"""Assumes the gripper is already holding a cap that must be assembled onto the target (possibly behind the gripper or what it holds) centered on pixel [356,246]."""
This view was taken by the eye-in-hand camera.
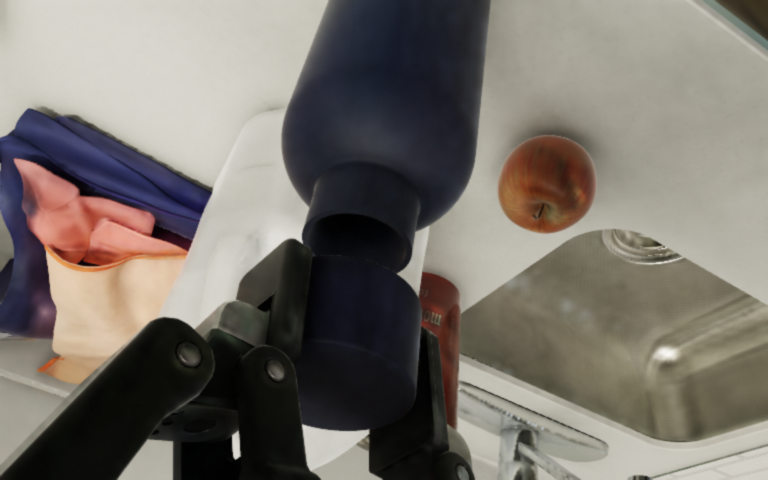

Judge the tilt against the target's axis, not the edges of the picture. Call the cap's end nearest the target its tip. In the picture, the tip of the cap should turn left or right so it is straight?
right
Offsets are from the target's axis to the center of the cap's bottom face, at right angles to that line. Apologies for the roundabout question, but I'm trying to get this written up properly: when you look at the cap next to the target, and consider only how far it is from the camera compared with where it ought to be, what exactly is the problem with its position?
It's too close to the camera
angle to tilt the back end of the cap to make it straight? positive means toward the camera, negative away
-5°
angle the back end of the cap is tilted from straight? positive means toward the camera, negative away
+5°
